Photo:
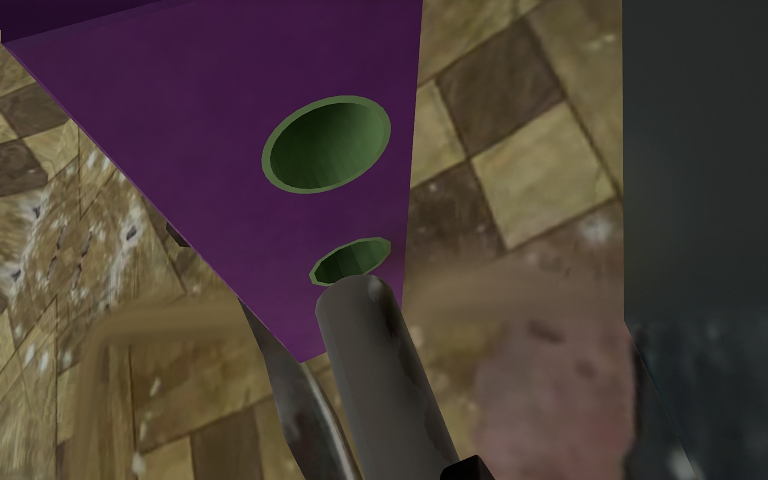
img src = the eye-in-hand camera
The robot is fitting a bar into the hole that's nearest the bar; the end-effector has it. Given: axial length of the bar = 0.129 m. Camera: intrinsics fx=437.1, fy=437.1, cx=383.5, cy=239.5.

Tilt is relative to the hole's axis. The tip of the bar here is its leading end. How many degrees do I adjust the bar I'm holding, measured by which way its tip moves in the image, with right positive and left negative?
-4°
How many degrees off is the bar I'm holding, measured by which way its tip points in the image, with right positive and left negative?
4°
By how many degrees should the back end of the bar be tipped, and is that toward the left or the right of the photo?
4°, toward the right.
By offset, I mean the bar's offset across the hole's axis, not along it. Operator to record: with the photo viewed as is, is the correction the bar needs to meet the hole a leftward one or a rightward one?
Rightward
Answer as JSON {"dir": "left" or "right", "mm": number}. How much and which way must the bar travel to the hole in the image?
{"dir": "right", "mm": 3.0}
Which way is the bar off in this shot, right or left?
It's off to the left.
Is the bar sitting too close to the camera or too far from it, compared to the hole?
Too close
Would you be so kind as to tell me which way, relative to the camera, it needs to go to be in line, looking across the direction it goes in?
Away from the camera
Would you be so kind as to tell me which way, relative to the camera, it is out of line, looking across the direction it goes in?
Toward the camera
